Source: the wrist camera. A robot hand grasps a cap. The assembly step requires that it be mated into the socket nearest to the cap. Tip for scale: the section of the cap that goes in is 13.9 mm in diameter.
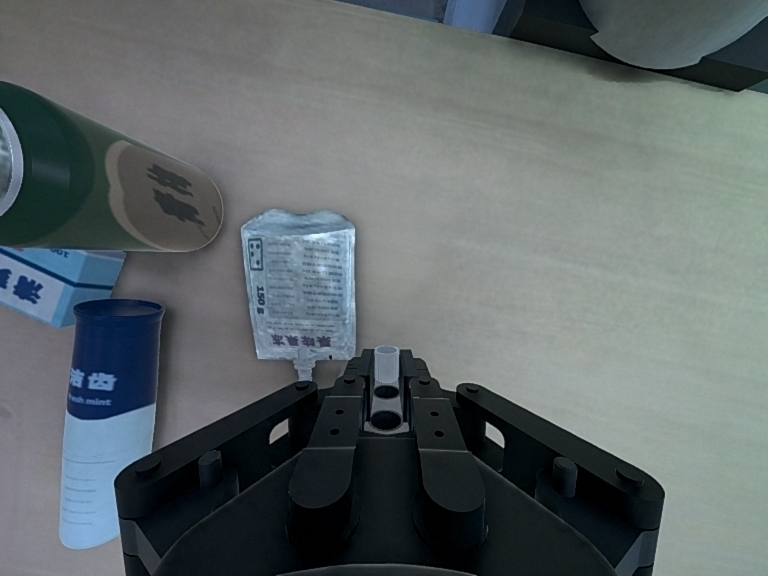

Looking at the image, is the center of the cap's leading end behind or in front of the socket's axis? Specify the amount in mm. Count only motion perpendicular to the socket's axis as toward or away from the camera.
3.7 mm behind
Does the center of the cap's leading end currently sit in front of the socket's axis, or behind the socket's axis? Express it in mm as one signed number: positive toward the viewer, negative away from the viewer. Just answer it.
-3.7
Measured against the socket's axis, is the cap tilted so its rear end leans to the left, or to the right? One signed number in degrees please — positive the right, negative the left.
0
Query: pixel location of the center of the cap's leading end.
[386, 378]
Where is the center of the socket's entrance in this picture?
[385, 419]
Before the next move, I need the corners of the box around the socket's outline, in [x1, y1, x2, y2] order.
[370, 410, 401, 429]
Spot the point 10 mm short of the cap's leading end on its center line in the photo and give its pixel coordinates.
[386, 361]
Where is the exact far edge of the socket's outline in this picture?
[385, 410]
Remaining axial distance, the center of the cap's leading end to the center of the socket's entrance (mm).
22.9 mm
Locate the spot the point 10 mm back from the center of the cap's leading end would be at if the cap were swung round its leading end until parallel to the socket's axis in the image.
[386, 361]
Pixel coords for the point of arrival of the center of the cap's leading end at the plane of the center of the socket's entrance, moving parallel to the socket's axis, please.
[385, 416]
